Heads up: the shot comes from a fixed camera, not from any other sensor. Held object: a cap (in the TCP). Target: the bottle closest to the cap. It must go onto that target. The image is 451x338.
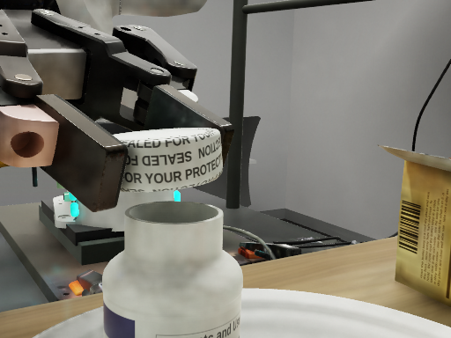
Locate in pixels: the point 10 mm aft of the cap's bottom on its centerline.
(160, 149)

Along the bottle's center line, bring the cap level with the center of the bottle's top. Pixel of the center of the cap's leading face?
(162, 210)

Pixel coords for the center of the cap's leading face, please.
(162, 180)

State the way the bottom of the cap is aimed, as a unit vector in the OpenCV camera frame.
[0.06, 0.98, 0.16]

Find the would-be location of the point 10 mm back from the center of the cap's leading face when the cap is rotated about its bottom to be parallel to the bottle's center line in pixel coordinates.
(162, 149)

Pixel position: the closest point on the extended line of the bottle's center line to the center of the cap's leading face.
(174, 180)

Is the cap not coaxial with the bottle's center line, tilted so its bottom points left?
no

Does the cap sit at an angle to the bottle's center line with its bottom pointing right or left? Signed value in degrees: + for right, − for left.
5

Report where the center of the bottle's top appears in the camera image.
(174, 211)
